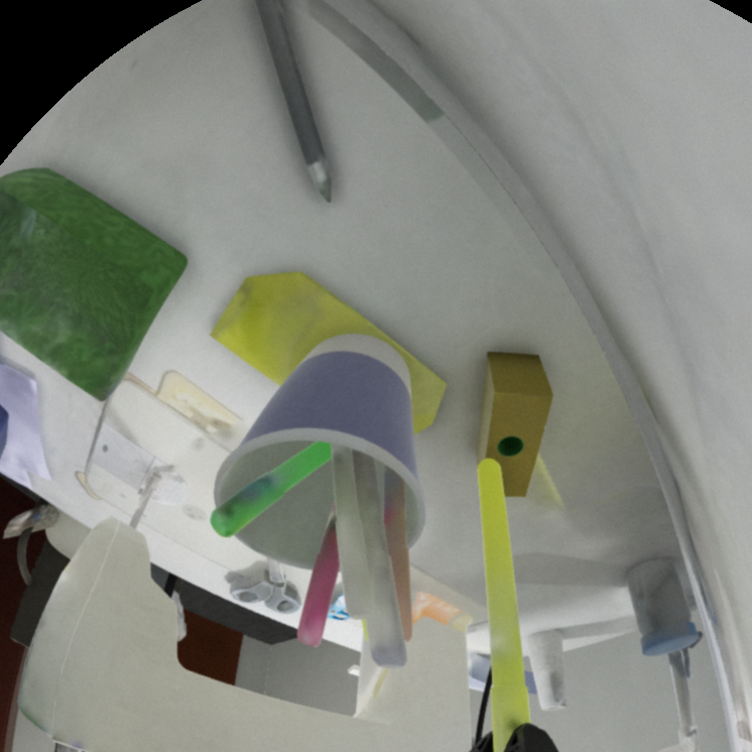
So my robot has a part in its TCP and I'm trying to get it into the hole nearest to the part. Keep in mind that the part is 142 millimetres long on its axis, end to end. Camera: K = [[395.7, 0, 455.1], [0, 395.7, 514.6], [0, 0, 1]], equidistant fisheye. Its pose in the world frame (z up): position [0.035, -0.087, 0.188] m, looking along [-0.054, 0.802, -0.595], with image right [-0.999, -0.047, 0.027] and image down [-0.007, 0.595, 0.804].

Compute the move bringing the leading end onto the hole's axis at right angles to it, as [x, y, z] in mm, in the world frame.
[-14.4, 8.5, 0.0]

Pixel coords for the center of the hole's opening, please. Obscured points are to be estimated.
[510, 446]

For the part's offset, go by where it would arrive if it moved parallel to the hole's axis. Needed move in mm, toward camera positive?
-11.6 mm

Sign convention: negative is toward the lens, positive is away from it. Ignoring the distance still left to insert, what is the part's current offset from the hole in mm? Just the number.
-11.6

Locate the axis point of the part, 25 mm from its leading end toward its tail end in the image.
[492, 505]

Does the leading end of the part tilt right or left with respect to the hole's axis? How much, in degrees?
0°

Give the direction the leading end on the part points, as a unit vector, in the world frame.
[-0.01, 0.01, -1.00]

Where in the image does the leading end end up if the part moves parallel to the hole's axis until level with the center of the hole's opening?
[484, 433]

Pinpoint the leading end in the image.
[488, 463]

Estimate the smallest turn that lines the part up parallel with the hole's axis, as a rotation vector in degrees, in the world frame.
[-1, 0, 0]

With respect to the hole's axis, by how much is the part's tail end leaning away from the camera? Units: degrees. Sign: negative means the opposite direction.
-1

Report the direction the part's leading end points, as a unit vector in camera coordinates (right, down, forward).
[-0.02, -0.80, 0.60]

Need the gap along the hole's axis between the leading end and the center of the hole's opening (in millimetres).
21.2

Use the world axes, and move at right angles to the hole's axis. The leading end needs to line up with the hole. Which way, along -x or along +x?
-x

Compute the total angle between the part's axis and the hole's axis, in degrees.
1
